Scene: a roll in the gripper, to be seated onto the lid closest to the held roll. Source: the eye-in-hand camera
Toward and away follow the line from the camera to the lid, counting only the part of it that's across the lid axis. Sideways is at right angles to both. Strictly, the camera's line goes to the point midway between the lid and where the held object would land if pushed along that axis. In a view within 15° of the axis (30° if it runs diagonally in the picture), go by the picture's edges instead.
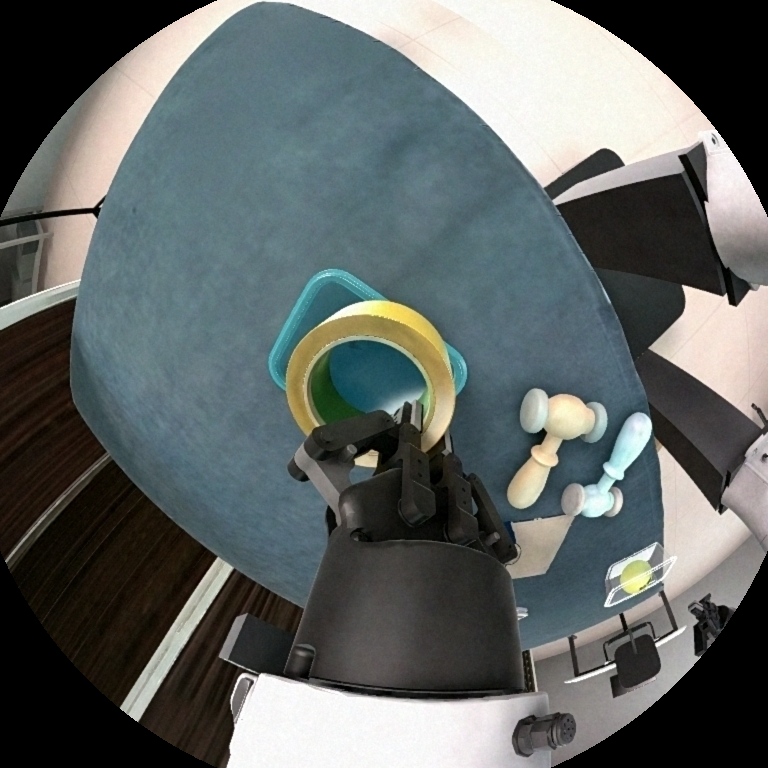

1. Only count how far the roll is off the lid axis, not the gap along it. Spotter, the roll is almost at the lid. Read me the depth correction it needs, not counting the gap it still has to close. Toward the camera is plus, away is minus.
-10 mm
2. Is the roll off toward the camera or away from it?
toward
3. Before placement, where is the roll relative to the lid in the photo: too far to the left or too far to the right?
It's too far to the right.
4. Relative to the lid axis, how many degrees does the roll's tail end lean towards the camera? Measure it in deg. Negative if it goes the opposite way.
-0.4
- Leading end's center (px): [378, 371]
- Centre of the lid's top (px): [360, 372]
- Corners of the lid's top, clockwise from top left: [322, 262], [475, 371], [391, 460], [262, 375]
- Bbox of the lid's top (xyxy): [262, 262, 475, 460]
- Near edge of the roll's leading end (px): [408, 307]
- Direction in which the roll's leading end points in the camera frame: [0.13, -0.43, 0.90]
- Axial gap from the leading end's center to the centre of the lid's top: 5 mm
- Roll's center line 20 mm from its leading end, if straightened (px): [373, 382]
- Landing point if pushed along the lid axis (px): [379, 368]
